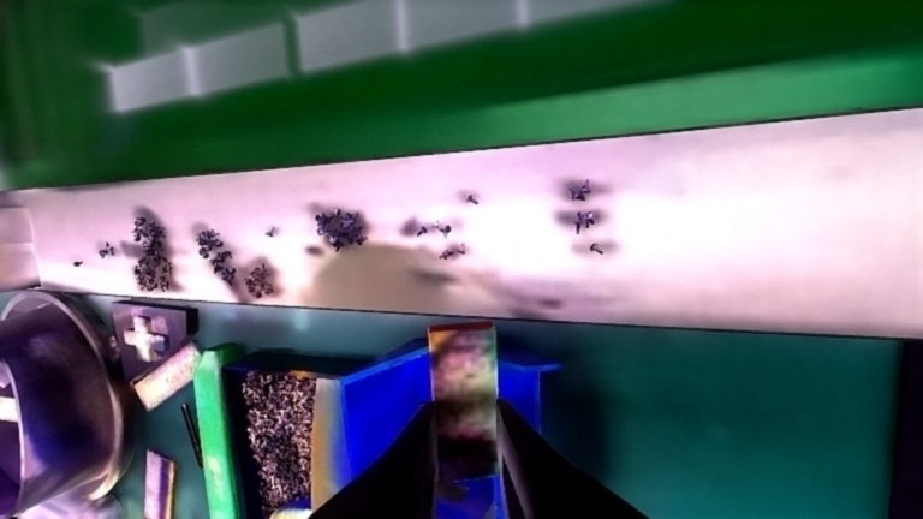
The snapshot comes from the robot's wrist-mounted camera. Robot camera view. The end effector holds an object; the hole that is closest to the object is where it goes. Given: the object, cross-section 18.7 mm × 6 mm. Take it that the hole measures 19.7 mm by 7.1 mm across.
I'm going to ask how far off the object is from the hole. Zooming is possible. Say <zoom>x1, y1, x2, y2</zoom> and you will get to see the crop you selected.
<zoom>310, 199, 630, 519</zoom>
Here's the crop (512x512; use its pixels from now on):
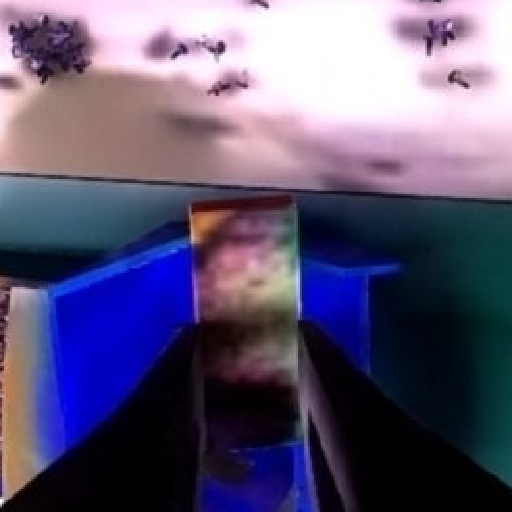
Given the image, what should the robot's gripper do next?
Tilt the object's tail end 4 degrees farther from the camera, pivoting on its leading end. Twist it 24 degrees clockwise, as seen from its tail end. Shift the object 10.1 mm left and 5.0 mm farther from the camera. Then guide it straight in.
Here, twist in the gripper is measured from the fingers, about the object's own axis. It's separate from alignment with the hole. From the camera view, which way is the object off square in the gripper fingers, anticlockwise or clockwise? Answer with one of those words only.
anticlockwise
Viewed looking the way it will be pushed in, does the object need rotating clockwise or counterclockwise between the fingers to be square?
clockwise
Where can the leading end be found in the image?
(253, 439)
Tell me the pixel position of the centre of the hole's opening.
(201, 463)
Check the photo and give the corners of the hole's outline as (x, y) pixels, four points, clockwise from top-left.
(163, 441), (254, 460), (243, 486), (148, 465)
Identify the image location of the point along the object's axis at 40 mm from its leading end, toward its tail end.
(244, 241)
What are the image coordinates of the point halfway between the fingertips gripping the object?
(250, 349)
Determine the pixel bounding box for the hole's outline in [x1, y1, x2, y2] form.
[148, 441, 254, 486]
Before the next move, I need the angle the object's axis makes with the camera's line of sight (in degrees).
49 degrees
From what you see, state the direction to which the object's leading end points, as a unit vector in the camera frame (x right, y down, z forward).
[0.04, 0.98, 0.19]
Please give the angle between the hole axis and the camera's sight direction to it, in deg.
52 degrees
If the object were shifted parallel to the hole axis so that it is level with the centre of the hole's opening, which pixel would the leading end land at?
(253, 479)
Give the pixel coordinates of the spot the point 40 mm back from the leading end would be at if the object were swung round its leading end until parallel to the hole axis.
(249, 235)
